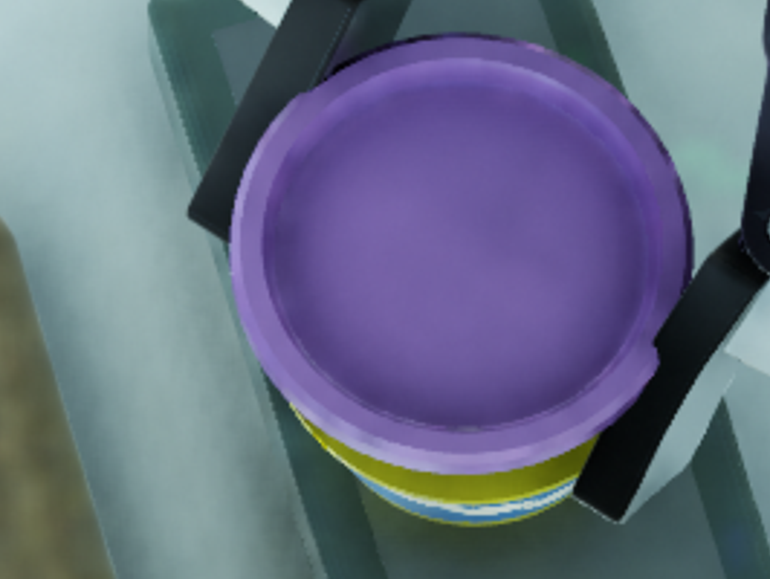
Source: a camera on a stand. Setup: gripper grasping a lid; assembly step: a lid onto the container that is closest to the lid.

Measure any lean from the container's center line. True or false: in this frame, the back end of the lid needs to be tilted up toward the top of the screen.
False
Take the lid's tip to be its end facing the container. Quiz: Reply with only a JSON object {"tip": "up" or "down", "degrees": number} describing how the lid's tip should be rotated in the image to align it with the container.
{"tip": "up", "degrees": 4}
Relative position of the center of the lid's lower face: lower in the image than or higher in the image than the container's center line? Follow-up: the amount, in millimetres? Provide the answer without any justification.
0 mm
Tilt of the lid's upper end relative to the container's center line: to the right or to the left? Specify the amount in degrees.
right, 3°
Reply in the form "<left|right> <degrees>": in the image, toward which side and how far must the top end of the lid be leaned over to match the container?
left 3
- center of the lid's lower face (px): (460, 259)
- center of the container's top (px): (471, 300)
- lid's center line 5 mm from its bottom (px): (463, 245)
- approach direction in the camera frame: [-0.02, 0.24, 0.97]
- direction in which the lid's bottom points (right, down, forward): [-0.07, 0.31, 0.95]
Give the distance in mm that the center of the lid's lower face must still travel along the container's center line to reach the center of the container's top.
Hard to tell when looking along the axis: roughly 0 to 34 mm. A look from the side would help.
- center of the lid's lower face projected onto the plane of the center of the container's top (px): (461, 300)
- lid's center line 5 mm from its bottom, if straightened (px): (460, 248)
